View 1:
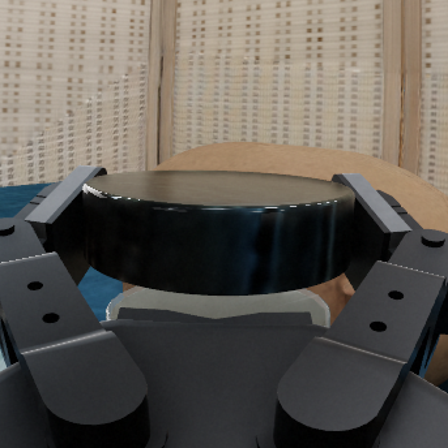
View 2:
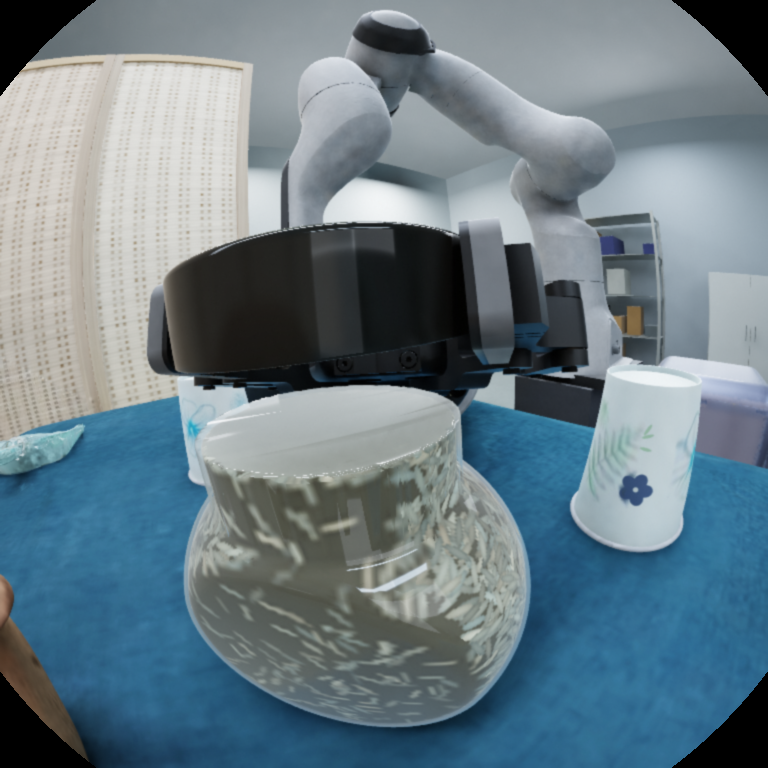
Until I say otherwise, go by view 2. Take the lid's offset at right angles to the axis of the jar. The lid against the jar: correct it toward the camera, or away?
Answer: toward the camera
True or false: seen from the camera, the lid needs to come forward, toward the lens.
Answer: True
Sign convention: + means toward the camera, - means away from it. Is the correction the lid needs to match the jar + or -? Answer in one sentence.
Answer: The correction is +.
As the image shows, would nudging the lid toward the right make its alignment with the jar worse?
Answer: Yes
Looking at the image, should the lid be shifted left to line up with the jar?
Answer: Yes
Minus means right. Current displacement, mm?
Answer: -1.8 mm
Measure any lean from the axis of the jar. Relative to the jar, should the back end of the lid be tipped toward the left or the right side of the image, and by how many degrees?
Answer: Toward the right side, 1.6 degrees
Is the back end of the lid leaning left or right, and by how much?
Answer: Left, 1.6°
